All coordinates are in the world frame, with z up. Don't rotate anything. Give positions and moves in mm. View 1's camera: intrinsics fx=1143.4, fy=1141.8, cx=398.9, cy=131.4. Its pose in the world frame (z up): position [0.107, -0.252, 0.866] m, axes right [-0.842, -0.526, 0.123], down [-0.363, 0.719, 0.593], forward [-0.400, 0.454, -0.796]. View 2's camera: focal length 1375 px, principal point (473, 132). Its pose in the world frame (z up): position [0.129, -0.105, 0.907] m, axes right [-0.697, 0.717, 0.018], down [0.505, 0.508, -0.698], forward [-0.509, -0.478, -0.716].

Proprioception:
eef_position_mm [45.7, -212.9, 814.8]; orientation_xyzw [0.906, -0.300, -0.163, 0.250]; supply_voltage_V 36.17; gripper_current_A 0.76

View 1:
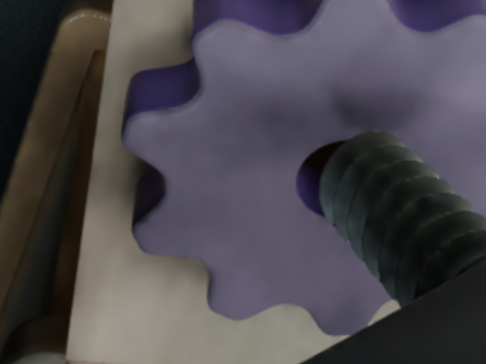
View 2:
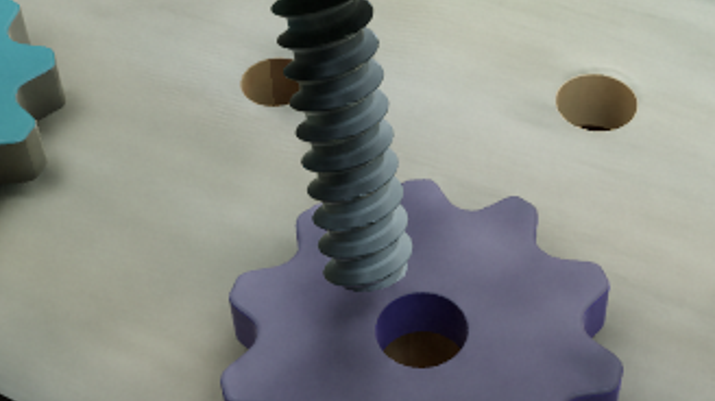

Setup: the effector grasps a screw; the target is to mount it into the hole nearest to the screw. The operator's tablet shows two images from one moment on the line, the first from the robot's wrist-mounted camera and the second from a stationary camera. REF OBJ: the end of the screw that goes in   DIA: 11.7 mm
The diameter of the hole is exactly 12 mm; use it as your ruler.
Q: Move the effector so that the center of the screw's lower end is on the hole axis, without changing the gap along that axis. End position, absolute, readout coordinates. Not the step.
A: [42.8, -205.9, 814.8]
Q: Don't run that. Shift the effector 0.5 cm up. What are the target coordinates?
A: [45.7, -212.9, 819.8]
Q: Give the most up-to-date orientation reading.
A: [0.906, -0.300, -0.163, 0.250]
